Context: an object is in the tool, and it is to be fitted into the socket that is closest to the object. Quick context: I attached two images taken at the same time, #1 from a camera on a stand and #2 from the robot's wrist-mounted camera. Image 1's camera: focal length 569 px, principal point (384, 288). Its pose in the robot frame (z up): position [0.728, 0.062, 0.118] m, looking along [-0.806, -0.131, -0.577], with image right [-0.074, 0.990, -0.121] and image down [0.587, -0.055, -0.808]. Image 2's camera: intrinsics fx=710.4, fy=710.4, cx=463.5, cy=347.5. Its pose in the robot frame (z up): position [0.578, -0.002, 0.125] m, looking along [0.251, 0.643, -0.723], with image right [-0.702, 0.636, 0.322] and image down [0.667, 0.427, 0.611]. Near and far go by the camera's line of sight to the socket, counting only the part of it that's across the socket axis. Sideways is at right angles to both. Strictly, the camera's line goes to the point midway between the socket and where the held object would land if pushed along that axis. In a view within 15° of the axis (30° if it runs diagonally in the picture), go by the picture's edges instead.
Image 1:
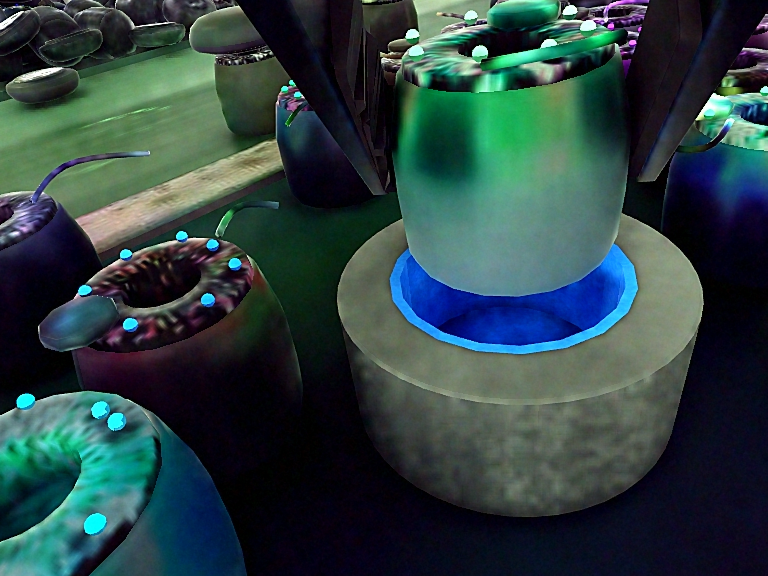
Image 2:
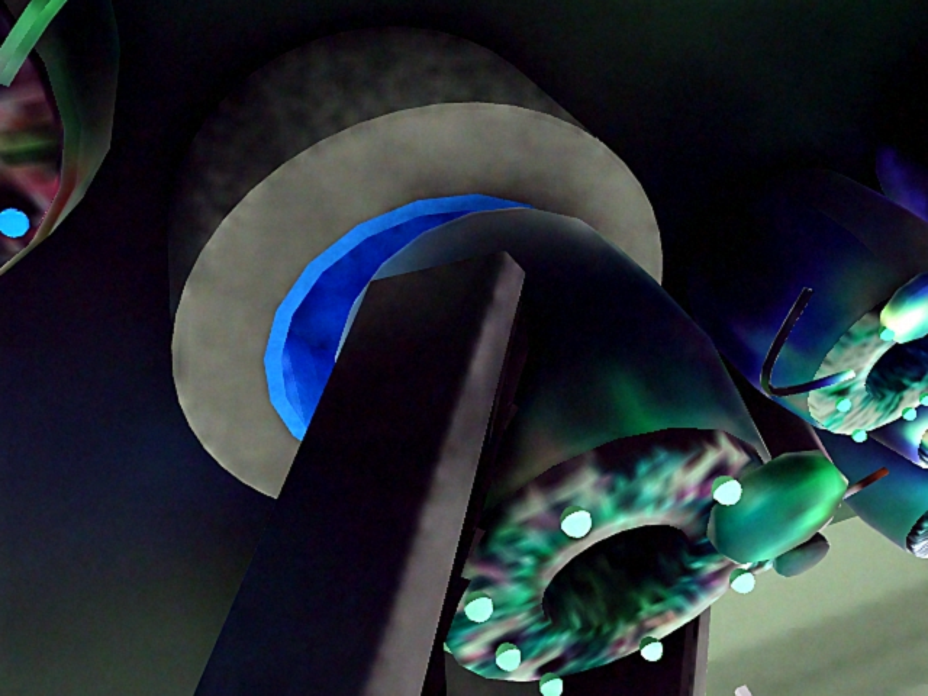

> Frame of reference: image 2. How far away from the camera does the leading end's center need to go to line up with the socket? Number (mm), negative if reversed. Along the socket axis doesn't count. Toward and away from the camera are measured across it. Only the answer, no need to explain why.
2

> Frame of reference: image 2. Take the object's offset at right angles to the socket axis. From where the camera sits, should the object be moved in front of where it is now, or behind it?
behind

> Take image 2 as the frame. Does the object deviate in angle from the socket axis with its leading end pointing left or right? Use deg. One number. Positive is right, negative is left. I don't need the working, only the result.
1

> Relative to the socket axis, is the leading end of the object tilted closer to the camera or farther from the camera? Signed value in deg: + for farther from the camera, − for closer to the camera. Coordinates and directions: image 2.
1

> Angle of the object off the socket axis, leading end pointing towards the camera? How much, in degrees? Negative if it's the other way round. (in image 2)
-1
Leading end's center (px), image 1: (507, 239)
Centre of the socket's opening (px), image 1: (508, 272)
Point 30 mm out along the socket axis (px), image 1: (508, 157)
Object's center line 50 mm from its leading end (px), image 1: (503, 26)
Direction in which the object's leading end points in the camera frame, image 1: [0.14, 0.80, 0.58]
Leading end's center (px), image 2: (485, 339)
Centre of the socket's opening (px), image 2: (441, 351)
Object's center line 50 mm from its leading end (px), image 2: (631, 604)
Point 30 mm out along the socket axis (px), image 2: (504, 482)
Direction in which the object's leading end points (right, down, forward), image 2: [-0.30, -0.60, 0.74]
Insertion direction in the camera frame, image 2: [-0.32, -0.61, 0.72]
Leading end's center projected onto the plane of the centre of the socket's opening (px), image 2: (475, 322)
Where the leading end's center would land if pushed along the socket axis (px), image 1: (507, 255)
